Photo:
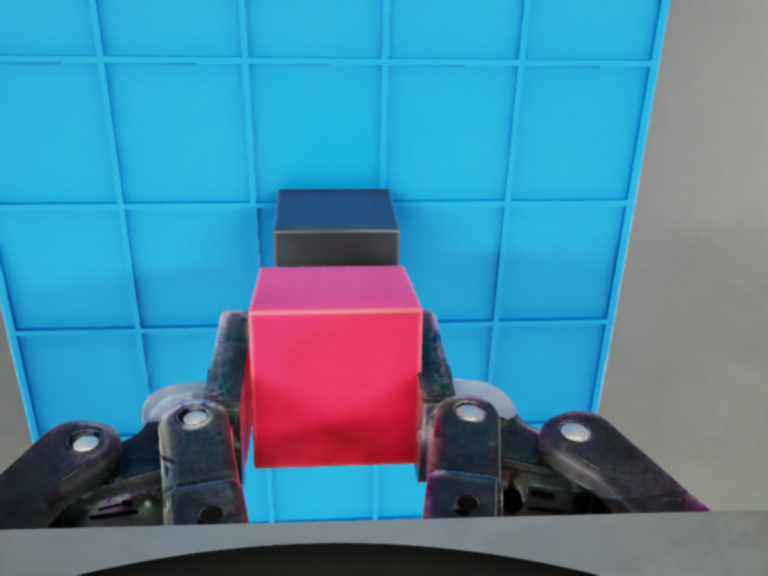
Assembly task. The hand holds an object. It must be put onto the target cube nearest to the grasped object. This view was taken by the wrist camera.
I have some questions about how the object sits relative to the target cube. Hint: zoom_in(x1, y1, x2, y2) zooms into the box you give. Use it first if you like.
zoom_in(110, 150, 510, 550)
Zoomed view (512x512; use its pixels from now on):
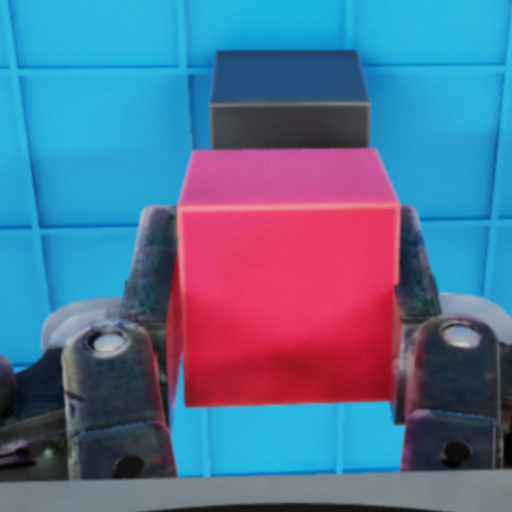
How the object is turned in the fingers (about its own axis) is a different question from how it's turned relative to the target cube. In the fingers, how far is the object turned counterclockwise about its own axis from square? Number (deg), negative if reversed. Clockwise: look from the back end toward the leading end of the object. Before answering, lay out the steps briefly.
Across its leading end, its midline runs from (194, 237) to (374, 233)
Square in the fingers, that would run from (194, 237) to (374, 233)
So it's rolled about 0°
=> 0
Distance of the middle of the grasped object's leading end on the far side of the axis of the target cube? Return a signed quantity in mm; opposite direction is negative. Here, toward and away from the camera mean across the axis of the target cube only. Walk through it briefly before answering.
Leading end at (285, 235), target cube at (290, 176)
Gap along the axis ≈ 29.6 mm
Pushed straight on, it lands at (282, 168)
Its miss has a component of 7.9 px closer to the camera
Scale that way ≈ 4.04 px/mm
Offset = 7.9 / 4.04 = 2.0 mm
=> -2.0
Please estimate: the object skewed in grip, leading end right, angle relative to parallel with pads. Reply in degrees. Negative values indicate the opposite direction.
0
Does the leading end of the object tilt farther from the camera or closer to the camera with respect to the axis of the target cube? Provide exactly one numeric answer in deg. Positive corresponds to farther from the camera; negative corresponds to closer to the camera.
10
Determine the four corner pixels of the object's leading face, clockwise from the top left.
(191, 149), (376, 147), (373, 315), (197, 320)
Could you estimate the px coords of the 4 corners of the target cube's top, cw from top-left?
(207, 102), (372, 101), (367, 243), (213, 246)
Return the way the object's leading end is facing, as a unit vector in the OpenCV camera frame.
[-0.09, -0.28, 0.96]
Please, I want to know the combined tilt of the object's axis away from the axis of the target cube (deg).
10
